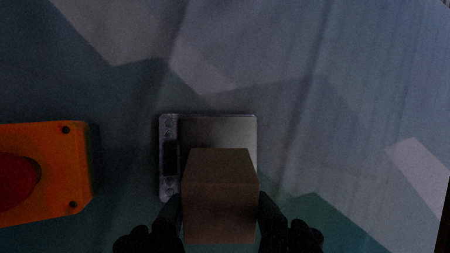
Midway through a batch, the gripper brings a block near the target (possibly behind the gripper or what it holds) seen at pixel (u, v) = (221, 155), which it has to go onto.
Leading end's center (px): (219, 172)
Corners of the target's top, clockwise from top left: (179, 115), (257, 116), (257, 191), (180, 200)
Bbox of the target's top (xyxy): [179, 115, 257, 200]
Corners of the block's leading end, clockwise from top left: (190, 147), (247, 147), (244, 195), (192, 195)
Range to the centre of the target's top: 24.1 cm
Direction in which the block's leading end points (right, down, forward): [-0.05, -0.33, 0.94]
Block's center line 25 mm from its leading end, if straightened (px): (226, 179)
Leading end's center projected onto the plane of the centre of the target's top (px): (212, 166)
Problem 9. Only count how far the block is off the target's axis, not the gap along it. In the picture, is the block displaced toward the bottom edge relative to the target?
Yes
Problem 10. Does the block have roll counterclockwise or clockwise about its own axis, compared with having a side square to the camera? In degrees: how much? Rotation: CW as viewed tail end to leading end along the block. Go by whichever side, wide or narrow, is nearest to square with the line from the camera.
2 degrees clockwise
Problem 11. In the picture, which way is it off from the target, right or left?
left
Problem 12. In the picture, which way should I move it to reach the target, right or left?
right
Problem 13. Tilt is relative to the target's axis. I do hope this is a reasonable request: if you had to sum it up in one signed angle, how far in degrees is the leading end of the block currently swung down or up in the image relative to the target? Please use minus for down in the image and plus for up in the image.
+18°
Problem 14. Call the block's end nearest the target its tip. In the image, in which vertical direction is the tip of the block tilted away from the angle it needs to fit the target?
Up
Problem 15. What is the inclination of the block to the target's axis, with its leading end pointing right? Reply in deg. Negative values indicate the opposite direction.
14
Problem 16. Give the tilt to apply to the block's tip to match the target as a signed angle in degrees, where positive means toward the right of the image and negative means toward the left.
-14°
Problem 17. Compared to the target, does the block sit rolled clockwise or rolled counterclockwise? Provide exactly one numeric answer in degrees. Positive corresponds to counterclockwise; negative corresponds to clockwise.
2
